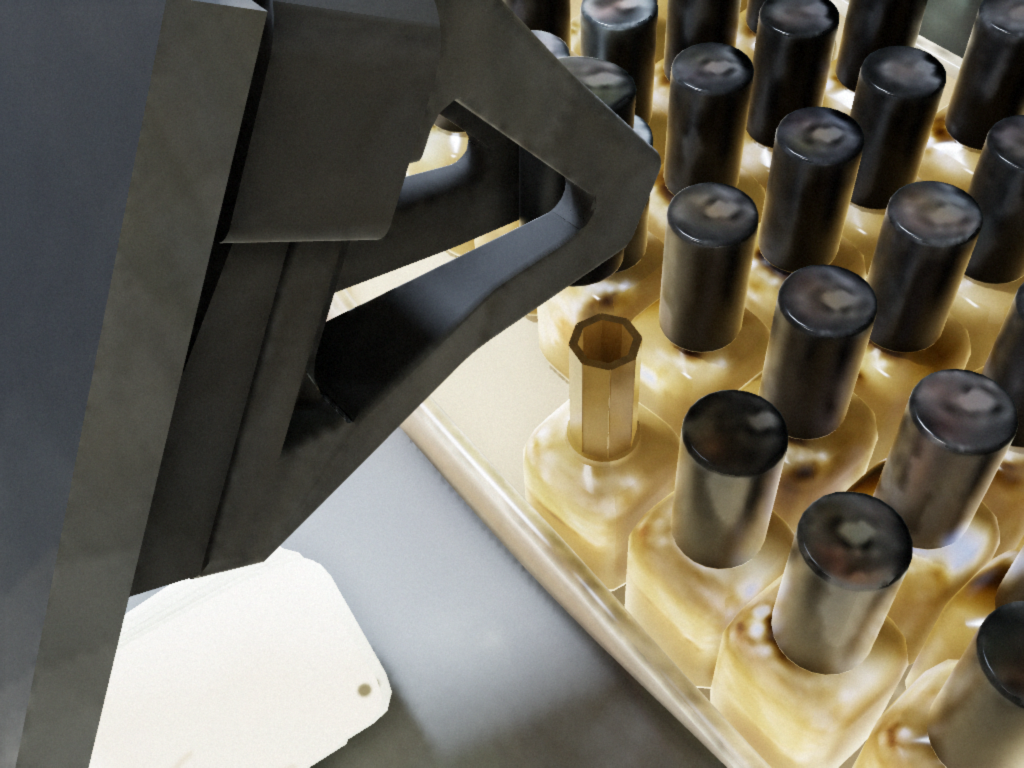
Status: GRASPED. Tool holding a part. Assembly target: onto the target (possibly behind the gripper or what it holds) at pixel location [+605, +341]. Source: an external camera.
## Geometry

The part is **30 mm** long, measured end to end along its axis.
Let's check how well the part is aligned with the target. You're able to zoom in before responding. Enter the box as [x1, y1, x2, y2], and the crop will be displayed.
[460, 170, 730, 440]
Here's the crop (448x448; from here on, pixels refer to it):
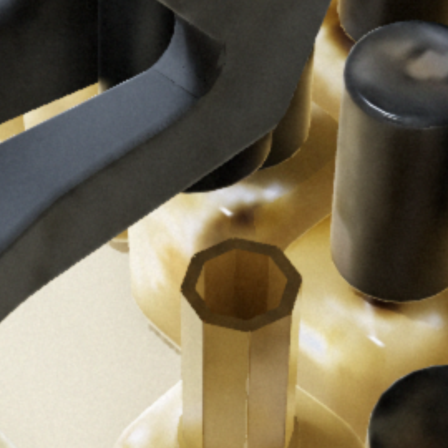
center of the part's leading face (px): [184, 144]
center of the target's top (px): [241, 284]
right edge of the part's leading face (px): [271, 146]
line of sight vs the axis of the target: 39°
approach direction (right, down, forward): [0.05, 0.60, 0.80]
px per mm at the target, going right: 10.3
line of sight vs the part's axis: 52°
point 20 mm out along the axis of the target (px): [244, 142]
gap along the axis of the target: 1.6 cm
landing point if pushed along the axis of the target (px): [186, 258]
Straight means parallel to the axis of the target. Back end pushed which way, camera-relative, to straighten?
Toward the camera.
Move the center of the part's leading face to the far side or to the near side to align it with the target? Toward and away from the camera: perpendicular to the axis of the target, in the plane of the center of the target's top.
near side
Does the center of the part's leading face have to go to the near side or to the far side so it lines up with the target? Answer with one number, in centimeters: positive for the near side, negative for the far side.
0.3
